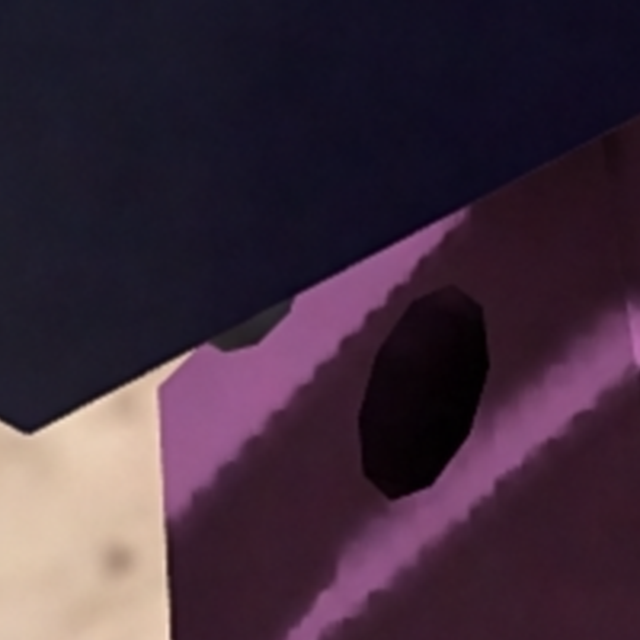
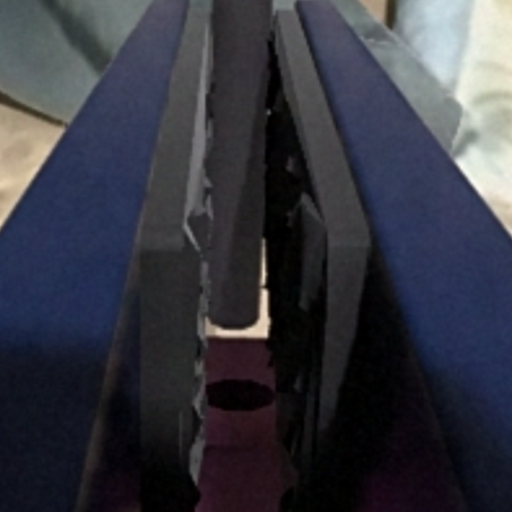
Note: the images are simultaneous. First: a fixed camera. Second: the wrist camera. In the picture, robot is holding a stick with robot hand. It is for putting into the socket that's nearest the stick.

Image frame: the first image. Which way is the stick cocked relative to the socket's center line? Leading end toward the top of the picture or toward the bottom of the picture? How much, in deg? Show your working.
Leading end at (253, 283)
10 mm back along its center line: (64, 182)
If it were straight, that would be at (30, 215)
The difference has a component of 41.1 px toward the top of the picture
At about 25.91 px/mm, that's 41.1 / 25.91 = 1.6 mm
Its tail end leans asin(1.6 / 10) = 9° that way, so its leading end points toward the bottom of the picture
Answer: 9° down

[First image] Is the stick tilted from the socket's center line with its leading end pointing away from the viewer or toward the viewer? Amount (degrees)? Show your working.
If it were straight, the stick would be seen about 63° from end-on
It's seen about 54° from end-on
Its tail end leans 63 - 54 = 9° toward the viewer, so its leading end points away from the viewer
Answer: 9° away

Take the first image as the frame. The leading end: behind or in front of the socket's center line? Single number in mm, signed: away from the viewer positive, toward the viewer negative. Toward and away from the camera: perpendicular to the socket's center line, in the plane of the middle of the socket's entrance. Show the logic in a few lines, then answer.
The first image: leading end at (253, 283), socket at (421, 392)
The second image: leading end at (233, 316), socket at (236, 394)
Let g be the gap along the axis, d the offset away from the first image's camera, and s the offset downward in the first image
s ≈ -2.2 mm
In the first image it looks 7.4 mm out along the axis: 0.87 g + 0.5 d = 7.4
In the second image it looks -0.5 mm across the axis (right is positive): 0.64 d - 0.77 s = -0.5
Solving: g = 10.5 mm, d = -3.4 mm
Answer: -3.4
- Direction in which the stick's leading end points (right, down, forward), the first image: [0.82, 0.38, 0.42]
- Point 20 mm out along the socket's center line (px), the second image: (238, 224)
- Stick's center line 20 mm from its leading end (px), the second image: (238, 145)
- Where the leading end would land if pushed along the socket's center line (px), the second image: (232, 409)
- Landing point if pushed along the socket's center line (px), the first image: (480, 353)
